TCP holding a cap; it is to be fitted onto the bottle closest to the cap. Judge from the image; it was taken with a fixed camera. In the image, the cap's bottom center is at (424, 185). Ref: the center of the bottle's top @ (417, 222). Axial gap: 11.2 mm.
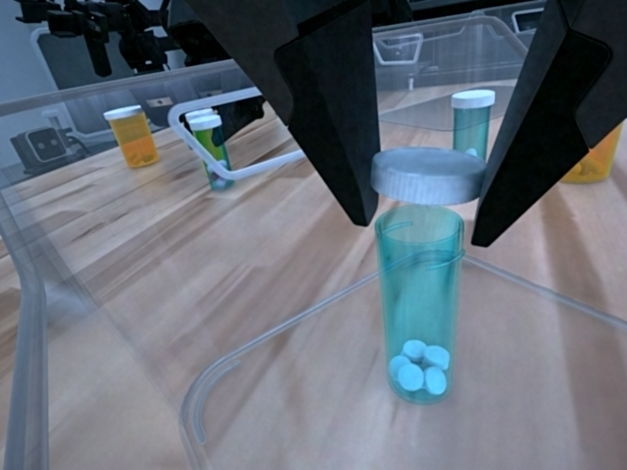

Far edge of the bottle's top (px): (418, 204)
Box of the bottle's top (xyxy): [374, 204, 464, 244]
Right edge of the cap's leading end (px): (482, 189)
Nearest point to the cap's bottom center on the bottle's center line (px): (417, 183)
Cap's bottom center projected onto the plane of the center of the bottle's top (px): (424, 226)

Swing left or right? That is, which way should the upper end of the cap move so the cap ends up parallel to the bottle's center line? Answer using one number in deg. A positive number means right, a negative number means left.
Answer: -7

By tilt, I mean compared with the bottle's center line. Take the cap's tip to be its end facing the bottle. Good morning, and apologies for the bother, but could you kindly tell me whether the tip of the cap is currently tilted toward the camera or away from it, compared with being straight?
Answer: Toward

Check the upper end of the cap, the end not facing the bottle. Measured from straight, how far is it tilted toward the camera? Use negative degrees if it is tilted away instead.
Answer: -3°

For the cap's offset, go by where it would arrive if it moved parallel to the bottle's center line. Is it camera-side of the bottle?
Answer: Yes.

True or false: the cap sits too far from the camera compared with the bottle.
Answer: False
